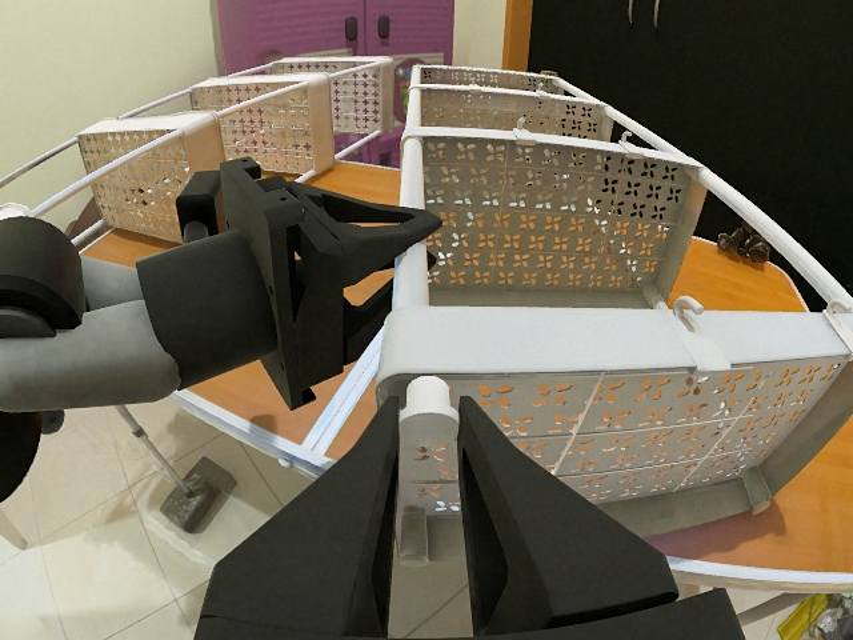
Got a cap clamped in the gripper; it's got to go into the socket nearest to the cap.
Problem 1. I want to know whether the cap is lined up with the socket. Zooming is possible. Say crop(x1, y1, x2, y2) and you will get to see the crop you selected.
crop(350, 310, 510, 470)
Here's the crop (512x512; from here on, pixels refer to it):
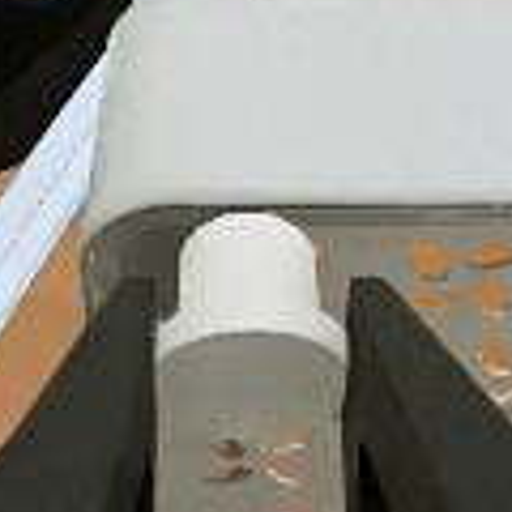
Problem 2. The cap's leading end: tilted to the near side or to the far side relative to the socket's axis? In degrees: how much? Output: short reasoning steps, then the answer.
If it were straight, the cap would be seen about 50° from end-on
It's seen about 51° from end-on
Its tail end leans 51 - 50 = 1° to the far side, so its leading end points to the near side
Answer: Near side, 1°
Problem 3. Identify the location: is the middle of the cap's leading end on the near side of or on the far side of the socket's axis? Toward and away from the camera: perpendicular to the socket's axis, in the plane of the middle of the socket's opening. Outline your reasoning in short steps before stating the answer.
Leading end at [247, 252], socket at [180, 270]
Gap along the axis ≈ 2.6 mm
Pushed straight in, it lands at [247, 232]
Its miss has a component of 38.1 px to the near side
Scale that way ≈ 6.4 px/mm
Offset = 38.1 / 6.4 = 6.0 mm
Answer: Near side
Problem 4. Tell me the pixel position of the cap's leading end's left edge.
[180, 252]
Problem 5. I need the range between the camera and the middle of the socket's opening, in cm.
13.7 cm
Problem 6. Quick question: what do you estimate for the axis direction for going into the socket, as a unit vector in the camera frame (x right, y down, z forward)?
[-0.02, -0.66, 0.75]
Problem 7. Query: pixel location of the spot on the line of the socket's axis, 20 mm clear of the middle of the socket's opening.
[178, 438]
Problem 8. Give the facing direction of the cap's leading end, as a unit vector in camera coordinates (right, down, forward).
[-0.01, -0.67, 0.75]
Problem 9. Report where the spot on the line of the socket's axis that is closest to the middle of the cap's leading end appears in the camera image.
[180, 290]
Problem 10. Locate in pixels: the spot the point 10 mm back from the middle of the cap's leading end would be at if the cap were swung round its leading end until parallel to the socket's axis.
[249, 335]
